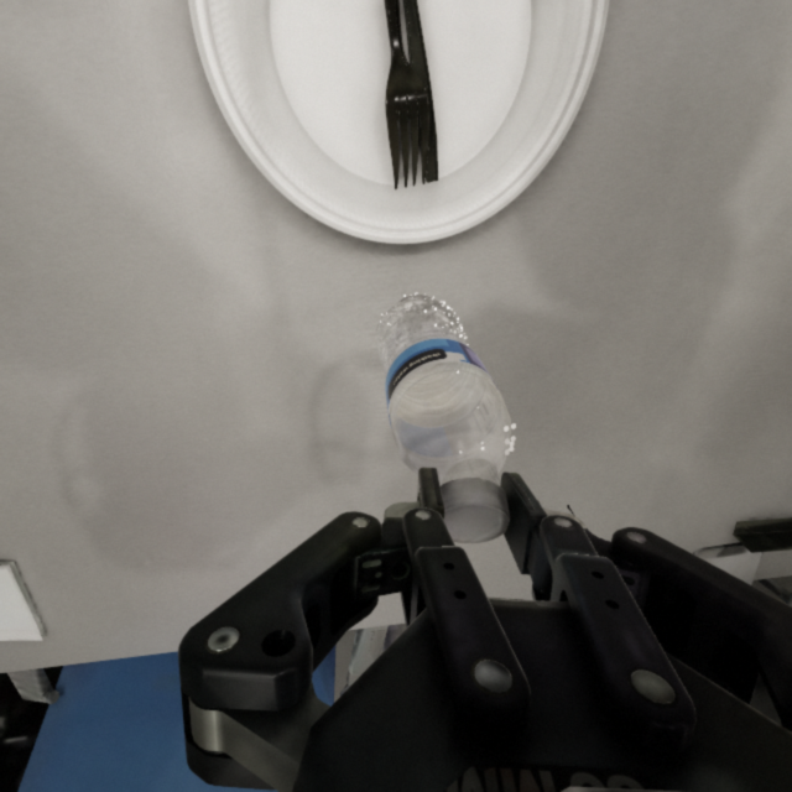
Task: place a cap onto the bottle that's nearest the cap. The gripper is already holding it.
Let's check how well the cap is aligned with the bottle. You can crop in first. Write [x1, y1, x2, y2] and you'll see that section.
[390, 420, 520, 550]
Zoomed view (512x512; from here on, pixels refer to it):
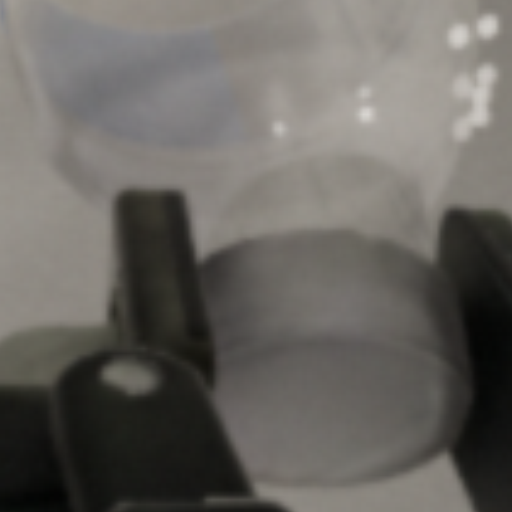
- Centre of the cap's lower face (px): (309, 310)
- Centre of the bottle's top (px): (338, 299)
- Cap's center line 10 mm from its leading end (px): (318, 400)
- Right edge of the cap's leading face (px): (457, 289)
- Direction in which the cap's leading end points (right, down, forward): [0.04, -0.68, 0.73]
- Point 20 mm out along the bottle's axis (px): (393, 448)
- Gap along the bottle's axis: 5 mm
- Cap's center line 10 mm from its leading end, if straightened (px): (334, 385)
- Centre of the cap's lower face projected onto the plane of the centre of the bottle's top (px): (296, 274)
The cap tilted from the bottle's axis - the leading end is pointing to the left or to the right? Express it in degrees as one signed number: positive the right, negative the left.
11
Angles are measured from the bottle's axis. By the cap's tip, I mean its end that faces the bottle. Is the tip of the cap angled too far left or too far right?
Too far right
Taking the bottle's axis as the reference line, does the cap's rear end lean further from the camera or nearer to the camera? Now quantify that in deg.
Further, 10 deg
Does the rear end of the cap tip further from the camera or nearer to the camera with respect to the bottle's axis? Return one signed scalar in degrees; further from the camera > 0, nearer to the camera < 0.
10
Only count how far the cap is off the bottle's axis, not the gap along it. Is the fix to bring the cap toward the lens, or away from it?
Away from the lens, 5 mm.
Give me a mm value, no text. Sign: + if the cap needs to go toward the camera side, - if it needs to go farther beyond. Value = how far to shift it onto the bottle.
-5
